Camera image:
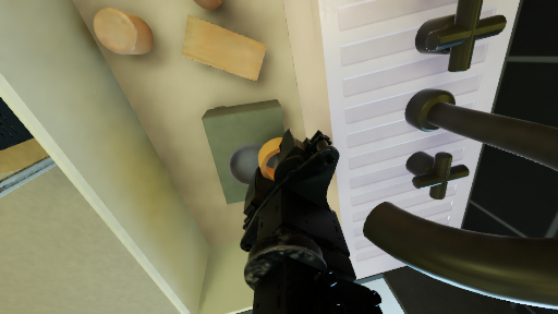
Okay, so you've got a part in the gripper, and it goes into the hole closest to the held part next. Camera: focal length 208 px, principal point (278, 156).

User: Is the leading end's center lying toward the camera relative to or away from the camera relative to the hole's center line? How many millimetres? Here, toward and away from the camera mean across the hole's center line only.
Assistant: 11.0 mm toward
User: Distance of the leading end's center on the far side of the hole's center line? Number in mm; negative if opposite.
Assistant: -11.0
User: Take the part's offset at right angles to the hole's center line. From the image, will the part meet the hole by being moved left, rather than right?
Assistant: Yes
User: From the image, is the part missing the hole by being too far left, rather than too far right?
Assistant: No
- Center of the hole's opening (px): (252, 165)
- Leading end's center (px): (279, 155)
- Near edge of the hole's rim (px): (248, 145)
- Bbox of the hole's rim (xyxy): [230, 145, 275, 184]
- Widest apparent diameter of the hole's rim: 45 px
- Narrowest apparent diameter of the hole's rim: 39 px
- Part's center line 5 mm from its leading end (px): (280, 158)
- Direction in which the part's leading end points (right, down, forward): [-0.22, -0.59, 0.77]
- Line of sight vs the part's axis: 39 degrees
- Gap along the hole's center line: 10.1 mm
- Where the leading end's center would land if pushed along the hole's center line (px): (278, 151)
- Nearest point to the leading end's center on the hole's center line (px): (253, 170)
